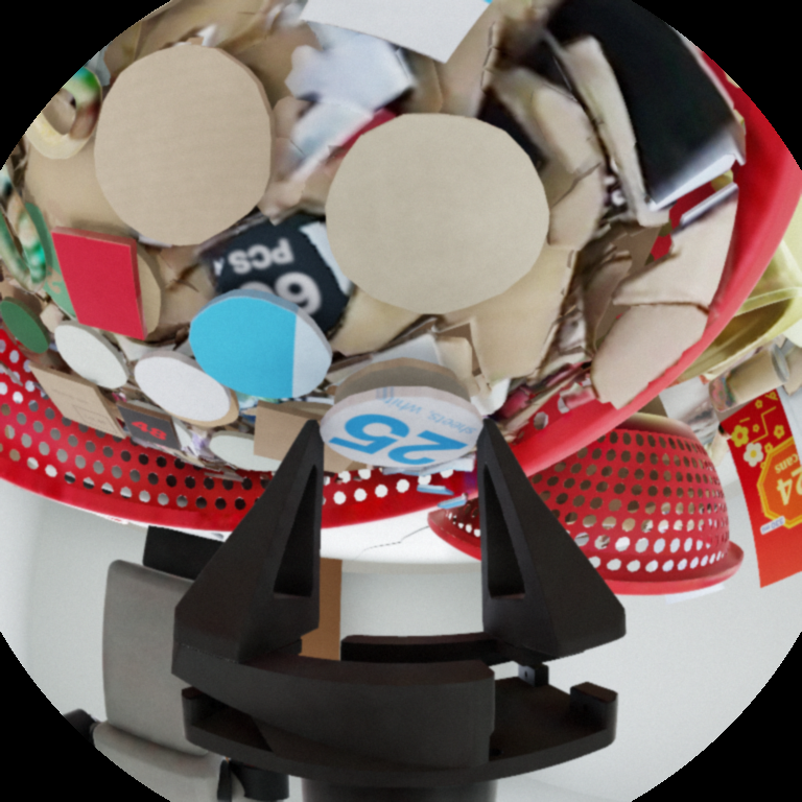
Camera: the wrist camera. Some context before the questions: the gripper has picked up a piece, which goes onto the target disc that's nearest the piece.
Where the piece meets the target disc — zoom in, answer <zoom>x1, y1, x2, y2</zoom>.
<zoom>260, 240, 570, 550</zoom>
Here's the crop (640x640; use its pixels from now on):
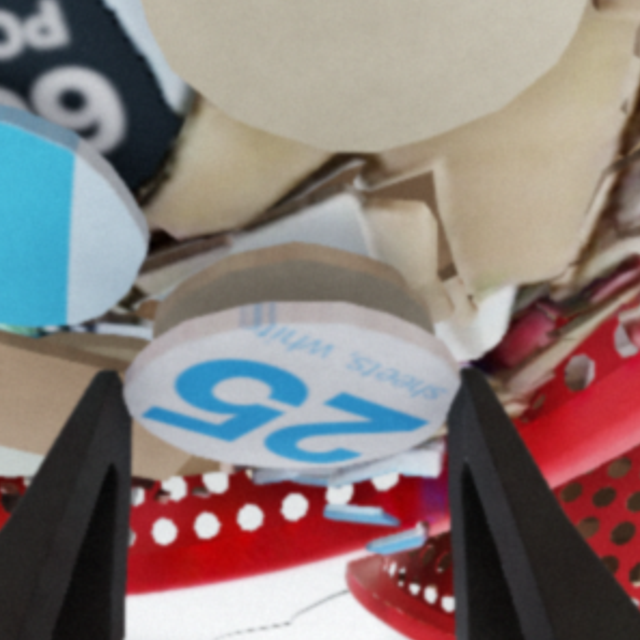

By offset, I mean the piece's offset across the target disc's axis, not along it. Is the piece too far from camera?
No

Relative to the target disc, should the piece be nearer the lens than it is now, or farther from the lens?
Farther

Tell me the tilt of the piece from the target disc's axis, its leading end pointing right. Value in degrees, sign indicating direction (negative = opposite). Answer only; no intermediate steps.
-0.1

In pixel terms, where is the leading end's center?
[292, 393]

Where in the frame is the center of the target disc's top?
[293, 352]

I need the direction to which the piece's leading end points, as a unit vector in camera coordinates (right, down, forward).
[-0.01, -0.84, 0.54]

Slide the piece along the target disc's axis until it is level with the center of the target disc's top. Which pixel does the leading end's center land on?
[291, 333]

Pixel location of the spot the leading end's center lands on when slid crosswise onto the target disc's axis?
[293, 410]
